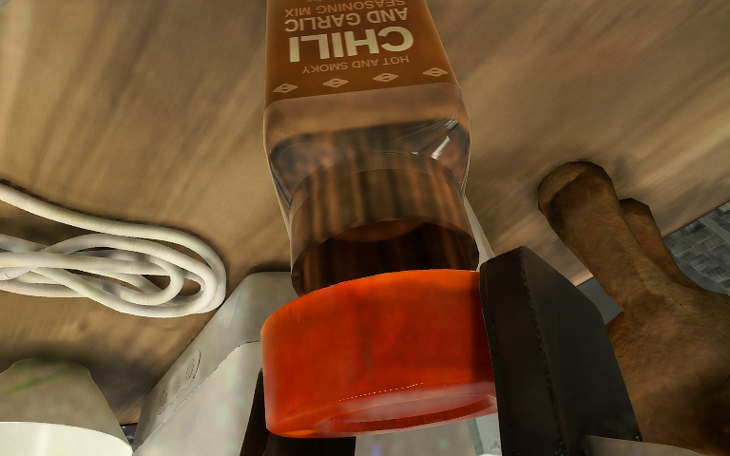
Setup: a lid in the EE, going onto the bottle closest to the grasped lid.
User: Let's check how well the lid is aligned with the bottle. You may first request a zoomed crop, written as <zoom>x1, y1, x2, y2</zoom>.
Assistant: <zoom>200, 36, 620, 456</zoom>
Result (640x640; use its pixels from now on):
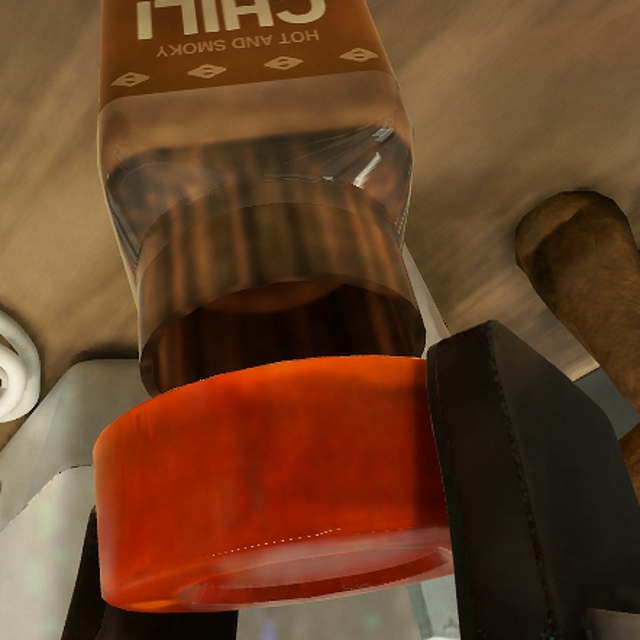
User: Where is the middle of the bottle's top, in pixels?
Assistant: [283, 363]
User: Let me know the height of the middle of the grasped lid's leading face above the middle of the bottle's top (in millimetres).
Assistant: 13.2 mm
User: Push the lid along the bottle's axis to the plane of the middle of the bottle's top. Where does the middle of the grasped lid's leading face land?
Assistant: [278, 342]
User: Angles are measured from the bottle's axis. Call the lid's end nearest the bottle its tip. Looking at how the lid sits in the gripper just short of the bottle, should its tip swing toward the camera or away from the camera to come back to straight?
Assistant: Its tip should swing 9° away from the camera.
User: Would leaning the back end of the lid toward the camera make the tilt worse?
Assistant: No
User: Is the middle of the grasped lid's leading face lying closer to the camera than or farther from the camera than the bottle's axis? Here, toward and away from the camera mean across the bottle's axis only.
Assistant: Closer
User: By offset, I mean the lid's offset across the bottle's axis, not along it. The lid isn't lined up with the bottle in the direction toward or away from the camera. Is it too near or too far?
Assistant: Too near
